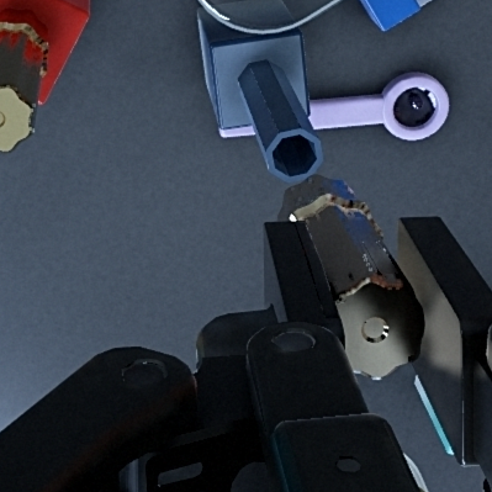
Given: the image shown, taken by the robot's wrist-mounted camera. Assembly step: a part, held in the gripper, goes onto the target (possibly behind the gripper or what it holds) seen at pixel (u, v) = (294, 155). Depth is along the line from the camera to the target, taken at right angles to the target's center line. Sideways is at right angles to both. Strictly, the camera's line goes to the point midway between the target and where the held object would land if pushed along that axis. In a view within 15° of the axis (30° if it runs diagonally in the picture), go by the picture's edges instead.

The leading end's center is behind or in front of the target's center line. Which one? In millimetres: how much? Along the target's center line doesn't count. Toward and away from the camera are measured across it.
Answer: 0.2 mm in front
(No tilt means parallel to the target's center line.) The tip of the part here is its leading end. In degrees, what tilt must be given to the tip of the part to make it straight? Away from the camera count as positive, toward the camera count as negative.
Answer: -9°
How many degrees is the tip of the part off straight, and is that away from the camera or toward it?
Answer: 9°, away from the camera
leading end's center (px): [319, 214]
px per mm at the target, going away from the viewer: 4.0
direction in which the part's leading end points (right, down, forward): [-0.01, -0.15, 0.99]
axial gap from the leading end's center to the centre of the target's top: 29.2 mm
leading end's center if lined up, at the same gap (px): [321, 215]
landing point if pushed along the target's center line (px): [292, 155]
